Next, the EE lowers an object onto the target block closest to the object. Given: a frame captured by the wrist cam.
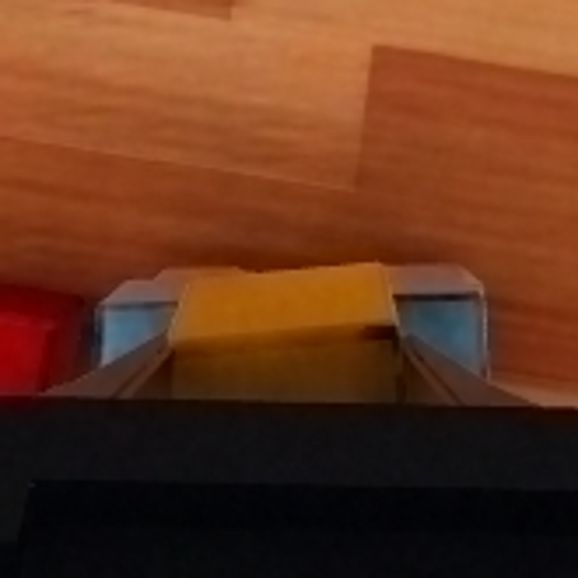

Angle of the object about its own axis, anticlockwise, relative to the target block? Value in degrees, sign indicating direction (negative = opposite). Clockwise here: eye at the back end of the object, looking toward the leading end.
3

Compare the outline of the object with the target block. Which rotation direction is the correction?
Clockwise

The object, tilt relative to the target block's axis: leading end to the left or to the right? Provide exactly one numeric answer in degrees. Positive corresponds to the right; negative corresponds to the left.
1

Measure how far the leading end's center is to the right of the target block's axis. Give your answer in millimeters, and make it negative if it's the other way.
0.4

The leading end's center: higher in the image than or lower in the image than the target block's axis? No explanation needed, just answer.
higher

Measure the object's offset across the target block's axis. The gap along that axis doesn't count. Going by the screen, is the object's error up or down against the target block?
The error is up on the screen.

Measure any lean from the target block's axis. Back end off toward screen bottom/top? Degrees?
Toward screen bottom, 8°
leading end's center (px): (294, 374)
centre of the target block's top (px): (291, 405)
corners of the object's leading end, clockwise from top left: (187, 277), (385, 258), (404, 475), (199, 495)
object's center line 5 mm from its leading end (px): (293, 387)

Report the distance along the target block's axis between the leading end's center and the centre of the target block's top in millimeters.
Can't tell exactly when looking along the axis: probably 0 to 12 mm. A side view would help.
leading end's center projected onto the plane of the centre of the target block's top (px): (294, 368)
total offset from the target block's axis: 4.9 mm
